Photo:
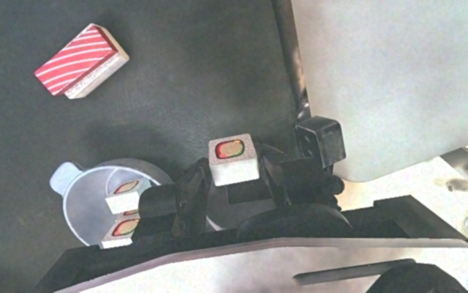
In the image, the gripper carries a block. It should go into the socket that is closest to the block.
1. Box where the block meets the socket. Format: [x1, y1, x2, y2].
[170, 110, 280, 220]
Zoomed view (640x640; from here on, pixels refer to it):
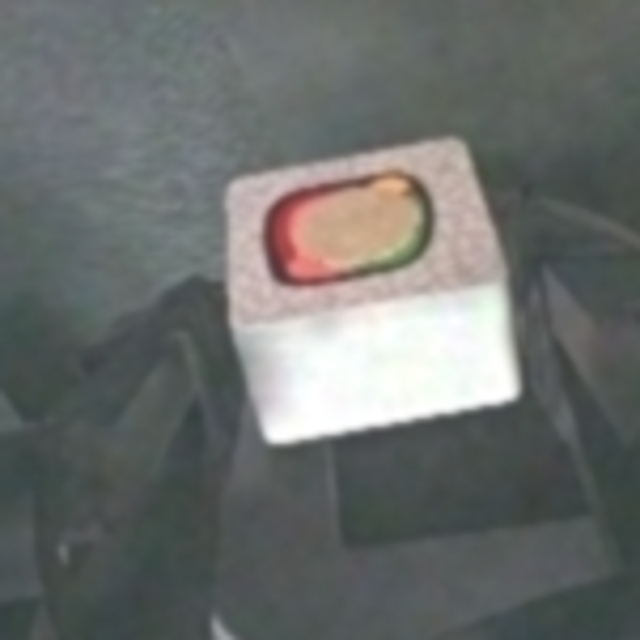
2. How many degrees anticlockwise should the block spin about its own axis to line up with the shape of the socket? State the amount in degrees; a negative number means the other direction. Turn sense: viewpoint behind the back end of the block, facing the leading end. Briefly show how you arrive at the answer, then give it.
Across its leading end, its midline runs from [258, 361] to [500, 315]
Matched to the socket, that would run from [258, 358] to [501, 318]
So it's rolled about 2° anticlockwise
=> -2
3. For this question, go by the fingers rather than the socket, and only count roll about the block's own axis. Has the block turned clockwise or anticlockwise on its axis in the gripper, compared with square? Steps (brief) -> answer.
Across its leading end, its midline runs from [258, 361] to [500, 315]
Square in the fingers, that would run from [258, 356] to [501, 319]
So it's rolled about 3° anticlockwise
=> anticlockwise
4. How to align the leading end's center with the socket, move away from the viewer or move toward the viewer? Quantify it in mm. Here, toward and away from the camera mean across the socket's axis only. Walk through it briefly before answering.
Leading end at [379, 338], socket at [453, 411]
Gap along the axis ≈ 15.6 mm
Pushed straight in, it lands at [389, 393]
Its miss has a component of 27.1 px away from the viewer
Scale that way ≈ 5.34 px/mm
Offset = 27.1 / 5.34 = 5.1 mm
=> toward, 5.1 mm
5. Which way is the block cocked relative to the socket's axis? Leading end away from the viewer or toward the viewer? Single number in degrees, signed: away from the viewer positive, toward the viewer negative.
-14
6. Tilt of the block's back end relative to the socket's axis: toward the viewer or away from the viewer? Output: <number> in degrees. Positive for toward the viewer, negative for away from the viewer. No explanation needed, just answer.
-14
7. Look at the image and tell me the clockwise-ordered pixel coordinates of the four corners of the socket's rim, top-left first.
[314, 324], [558, 289], [615, 512], [332, 552]
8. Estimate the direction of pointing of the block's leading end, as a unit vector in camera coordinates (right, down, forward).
[0.16, 0.81, 0.57]
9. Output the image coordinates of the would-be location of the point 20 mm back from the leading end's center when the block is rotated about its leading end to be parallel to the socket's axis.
[364, 255]
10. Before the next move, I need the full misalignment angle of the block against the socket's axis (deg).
14°
